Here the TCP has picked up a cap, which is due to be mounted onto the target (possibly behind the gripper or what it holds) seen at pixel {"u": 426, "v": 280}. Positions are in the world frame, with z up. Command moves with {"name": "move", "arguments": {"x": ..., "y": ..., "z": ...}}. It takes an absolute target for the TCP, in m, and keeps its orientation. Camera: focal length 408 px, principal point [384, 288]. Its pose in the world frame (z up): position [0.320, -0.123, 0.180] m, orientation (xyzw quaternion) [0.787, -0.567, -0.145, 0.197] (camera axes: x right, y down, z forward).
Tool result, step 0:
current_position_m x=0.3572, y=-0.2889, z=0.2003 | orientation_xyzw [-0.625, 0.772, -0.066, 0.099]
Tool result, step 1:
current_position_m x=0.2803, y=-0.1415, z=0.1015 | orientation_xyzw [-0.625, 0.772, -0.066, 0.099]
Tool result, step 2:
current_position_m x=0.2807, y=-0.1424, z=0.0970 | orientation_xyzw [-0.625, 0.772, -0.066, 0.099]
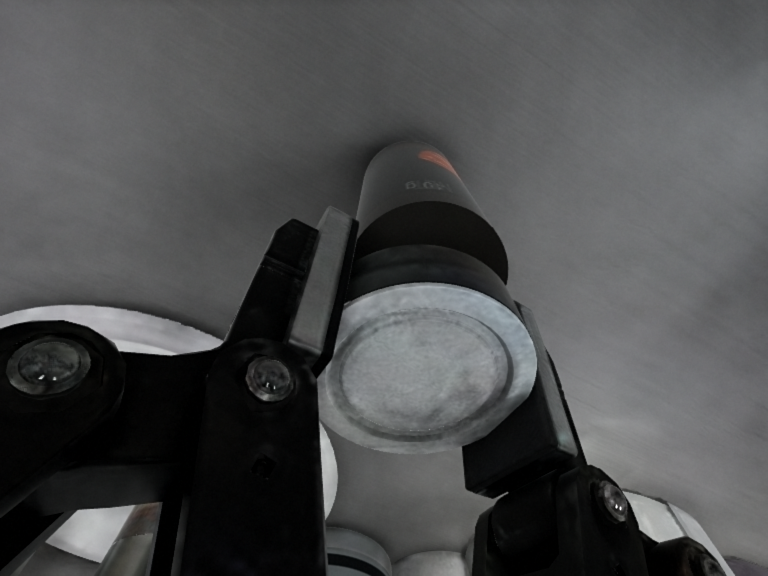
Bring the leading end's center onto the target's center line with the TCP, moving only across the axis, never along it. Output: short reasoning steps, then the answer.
Now at x=0.2807, y=-0.1424, z=0.0970
Move by x=0.0019, y=-0.0042, z=0.0000
x: 0.2807 + 0.0019 = 0.2826
y: -0.1424 - 0.0042 = -0.1466
z: 0.0970 + 0.0000 = 0.0970
Final answer: {"name": "move", "arguments": {"x": 0.2826, "y": -0.1466, "z": 0.0970}}

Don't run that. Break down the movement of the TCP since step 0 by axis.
x=-0.0765, y=0.1465, z=-0.1033

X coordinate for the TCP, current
0.2807 m
